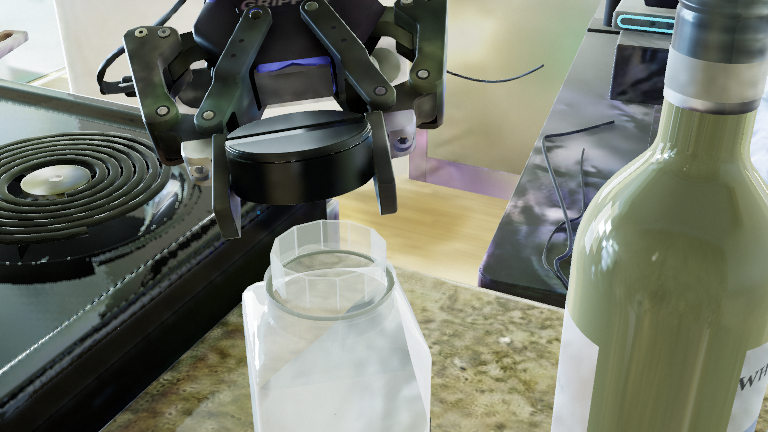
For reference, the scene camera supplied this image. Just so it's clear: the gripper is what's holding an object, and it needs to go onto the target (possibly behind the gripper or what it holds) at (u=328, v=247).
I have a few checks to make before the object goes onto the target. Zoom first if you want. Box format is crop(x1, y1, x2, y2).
crop(180, 90, 440, 350)
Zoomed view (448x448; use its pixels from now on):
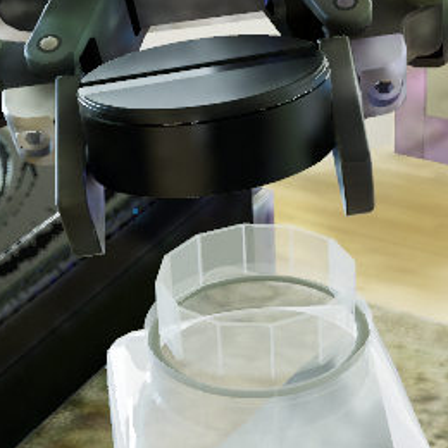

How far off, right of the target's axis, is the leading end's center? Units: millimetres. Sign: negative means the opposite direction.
-8.4

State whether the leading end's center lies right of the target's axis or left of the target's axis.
left

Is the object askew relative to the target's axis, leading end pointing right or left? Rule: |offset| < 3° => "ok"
right

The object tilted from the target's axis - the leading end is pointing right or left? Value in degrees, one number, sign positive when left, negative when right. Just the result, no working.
-5.3

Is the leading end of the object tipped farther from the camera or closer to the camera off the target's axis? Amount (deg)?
closer, 7.4°

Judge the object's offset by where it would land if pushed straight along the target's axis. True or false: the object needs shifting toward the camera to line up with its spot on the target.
False

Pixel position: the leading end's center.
(214, 152)

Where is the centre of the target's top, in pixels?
(256, 272)

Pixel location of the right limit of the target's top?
(357, 267)

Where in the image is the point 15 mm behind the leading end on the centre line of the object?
(205, 88)

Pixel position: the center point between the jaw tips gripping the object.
(222, 226)

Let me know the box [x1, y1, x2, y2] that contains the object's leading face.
[92, 111, 337, 199]

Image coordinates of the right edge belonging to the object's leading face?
(337, 136)

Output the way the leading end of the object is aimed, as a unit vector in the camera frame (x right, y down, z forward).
[0.11, 0.92, 0.38]

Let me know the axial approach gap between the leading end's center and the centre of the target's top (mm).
39.0 mm

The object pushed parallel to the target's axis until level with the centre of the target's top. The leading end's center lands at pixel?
(222, 300)

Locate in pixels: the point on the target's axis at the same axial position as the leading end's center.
(250, 127)
